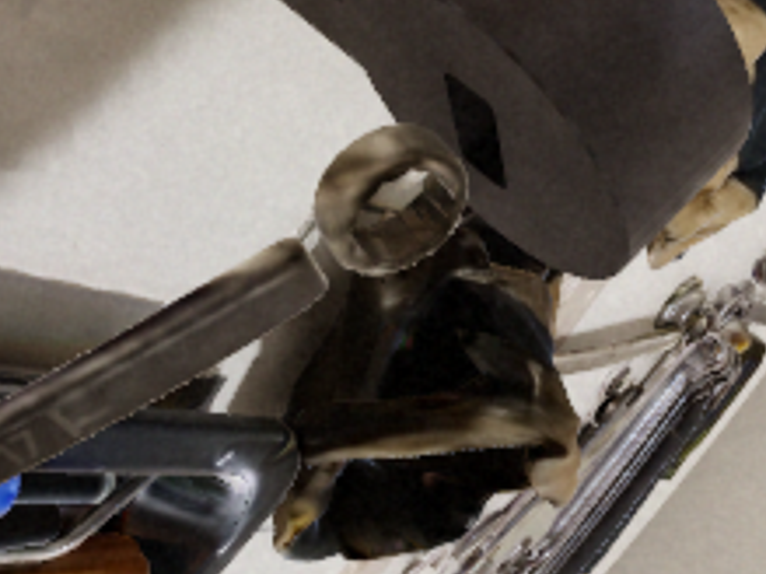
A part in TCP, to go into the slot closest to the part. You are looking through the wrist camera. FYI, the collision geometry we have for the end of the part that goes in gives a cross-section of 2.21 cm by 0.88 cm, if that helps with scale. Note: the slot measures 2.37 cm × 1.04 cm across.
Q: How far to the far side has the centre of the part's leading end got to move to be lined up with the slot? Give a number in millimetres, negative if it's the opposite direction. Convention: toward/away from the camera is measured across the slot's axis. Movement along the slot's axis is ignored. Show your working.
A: Leading end at (456, 158), slot at (476, 133)
Gap along the axis ≈ 6.7 mm
Pushed straight in, it lands at (489, 128)
Its miss has a component of 12.8 px to the near side
Scale that way ≈ 2.31 px/mm
Offset = 12.8 / 2.31 = 5.5 mm
Answer: +5.5
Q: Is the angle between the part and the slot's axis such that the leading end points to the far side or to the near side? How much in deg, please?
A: near side, 8°
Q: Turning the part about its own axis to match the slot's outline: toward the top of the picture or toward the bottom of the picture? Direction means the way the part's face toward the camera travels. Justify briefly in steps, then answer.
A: Across its leading end, its midline runs from (442, 141) to (471, 176)
Matched to the slot, that would run from (441, 138) to (472, 179)
So it's rolled about 10° toward the top of the picture
Answer: down
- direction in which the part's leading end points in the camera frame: [0.85, -0.52, 0.04]
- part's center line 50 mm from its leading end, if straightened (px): (187, 397)
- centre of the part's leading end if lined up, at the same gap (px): (444, 162)
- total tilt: 13°
